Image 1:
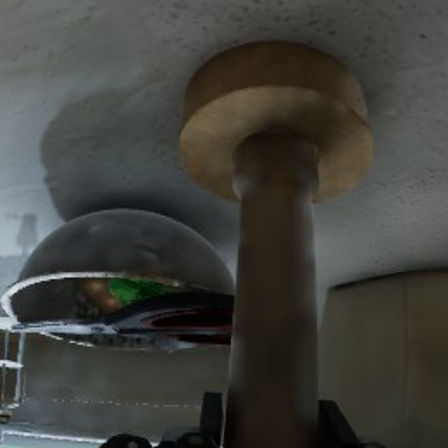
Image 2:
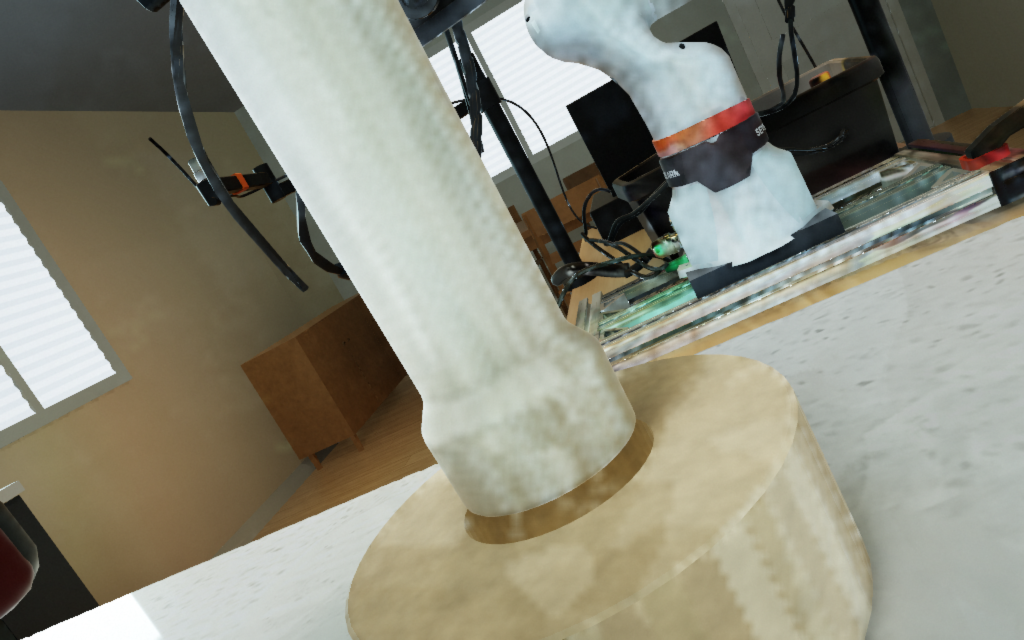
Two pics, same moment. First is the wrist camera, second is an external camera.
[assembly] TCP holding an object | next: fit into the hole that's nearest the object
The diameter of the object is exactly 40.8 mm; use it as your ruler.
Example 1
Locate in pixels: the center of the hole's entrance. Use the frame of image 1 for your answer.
(276, 157)
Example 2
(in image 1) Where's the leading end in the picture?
(275, 157)
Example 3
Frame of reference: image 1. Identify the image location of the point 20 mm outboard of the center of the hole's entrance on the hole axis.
(277, 189)
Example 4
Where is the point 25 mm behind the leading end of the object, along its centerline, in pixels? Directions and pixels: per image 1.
(276, 197)
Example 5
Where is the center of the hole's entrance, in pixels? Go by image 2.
(556, 475)
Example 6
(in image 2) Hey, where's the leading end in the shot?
(551, 461)
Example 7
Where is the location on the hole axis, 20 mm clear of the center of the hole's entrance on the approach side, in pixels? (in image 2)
(510, 392)
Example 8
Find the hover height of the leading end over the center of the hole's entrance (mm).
2.0
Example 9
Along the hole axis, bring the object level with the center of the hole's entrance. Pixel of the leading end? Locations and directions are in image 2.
(555, 469)
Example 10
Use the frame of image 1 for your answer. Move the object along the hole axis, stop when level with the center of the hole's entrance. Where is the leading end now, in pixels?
(275, 154)
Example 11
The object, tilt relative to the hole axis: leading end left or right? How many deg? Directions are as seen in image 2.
1° right
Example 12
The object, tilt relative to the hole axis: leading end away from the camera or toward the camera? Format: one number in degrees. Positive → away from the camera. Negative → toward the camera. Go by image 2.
-1
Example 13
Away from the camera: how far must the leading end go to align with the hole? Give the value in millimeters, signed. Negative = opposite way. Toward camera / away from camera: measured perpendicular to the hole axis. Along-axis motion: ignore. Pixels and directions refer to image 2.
-2.8
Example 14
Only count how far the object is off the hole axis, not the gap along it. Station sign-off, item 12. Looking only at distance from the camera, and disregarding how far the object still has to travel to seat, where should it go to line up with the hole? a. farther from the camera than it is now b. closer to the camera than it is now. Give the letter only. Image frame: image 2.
b
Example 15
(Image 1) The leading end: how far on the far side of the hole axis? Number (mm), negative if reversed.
-2.9
